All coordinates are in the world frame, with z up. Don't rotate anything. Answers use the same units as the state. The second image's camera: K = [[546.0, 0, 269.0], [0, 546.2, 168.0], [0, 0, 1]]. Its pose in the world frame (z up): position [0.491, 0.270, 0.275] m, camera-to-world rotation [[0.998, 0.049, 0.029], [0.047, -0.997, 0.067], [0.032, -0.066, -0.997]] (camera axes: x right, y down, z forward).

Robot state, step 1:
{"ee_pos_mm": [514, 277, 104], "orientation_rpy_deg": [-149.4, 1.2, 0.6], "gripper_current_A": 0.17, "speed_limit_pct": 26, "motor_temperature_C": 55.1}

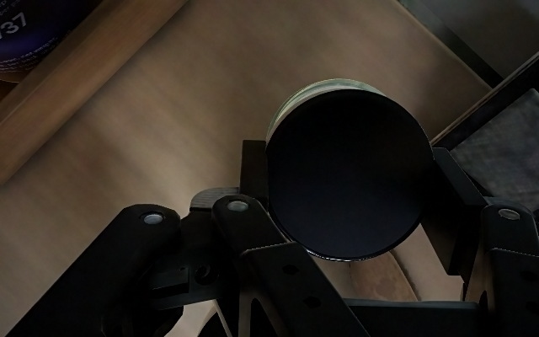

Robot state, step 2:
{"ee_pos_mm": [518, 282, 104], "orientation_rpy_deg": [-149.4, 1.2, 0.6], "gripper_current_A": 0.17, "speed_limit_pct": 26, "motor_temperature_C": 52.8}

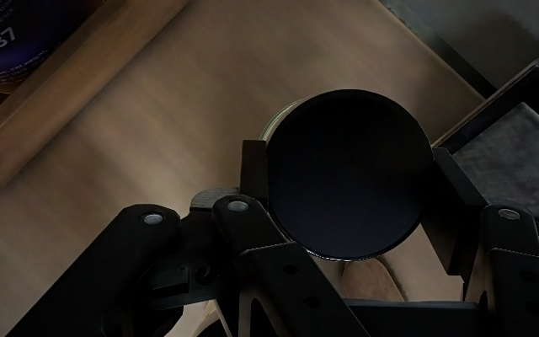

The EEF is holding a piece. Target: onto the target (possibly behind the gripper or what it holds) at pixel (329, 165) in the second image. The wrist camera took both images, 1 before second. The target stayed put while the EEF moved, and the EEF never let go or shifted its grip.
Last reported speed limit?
26%
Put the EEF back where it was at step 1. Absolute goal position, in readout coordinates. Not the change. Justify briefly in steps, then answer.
Now at [518, 282, 104]
Move by [-4, -5, 0]
x: 518 - 4 = 514
y: 282 - 5 = 277
z: 104 + 0 = 104
Answer: [514, 277, 104]
